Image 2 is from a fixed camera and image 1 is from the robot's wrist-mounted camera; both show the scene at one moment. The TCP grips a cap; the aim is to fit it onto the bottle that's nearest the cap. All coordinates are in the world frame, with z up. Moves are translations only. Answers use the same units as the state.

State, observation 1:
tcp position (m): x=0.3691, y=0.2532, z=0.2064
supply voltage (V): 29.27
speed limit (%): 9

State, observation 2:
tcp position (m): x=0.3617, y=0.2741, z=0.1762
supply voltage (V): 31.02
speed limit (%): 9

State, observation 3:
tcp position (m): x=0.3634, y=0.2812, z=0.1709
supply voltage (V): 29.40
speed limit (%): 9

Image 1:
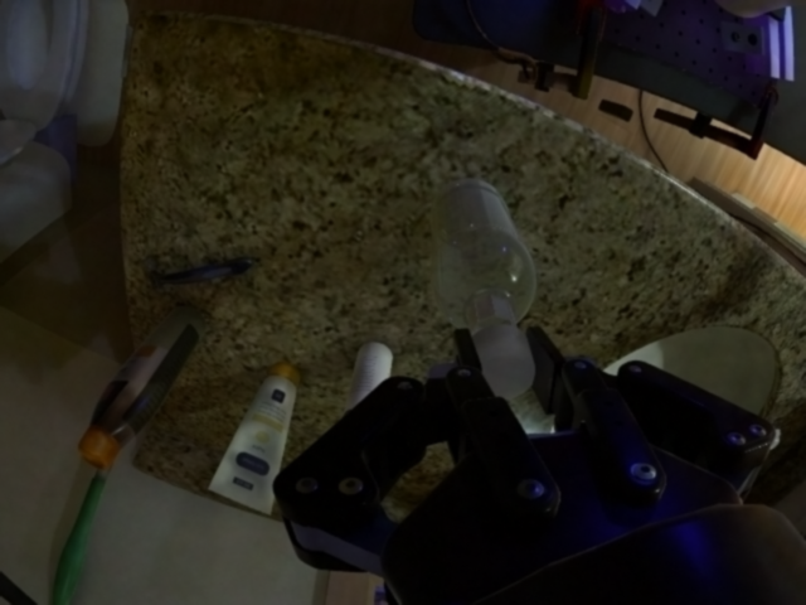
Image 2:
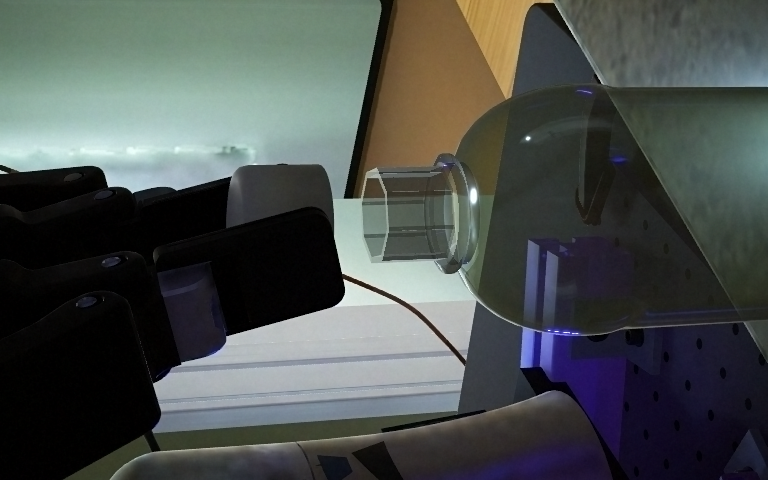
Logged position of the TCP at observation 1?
x=0.3691, y=0.2532, z=0.2064
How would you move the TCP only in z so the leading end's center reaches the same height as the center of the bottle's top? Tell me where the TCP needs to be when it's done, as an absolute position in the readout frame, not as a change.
x=0.3634, y=0.2812, z=0.1580
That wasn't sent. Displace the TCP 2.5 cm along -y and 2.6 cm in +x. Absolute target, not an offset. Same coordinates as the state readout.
x=0.3894, y=0.2562, z=0.1709
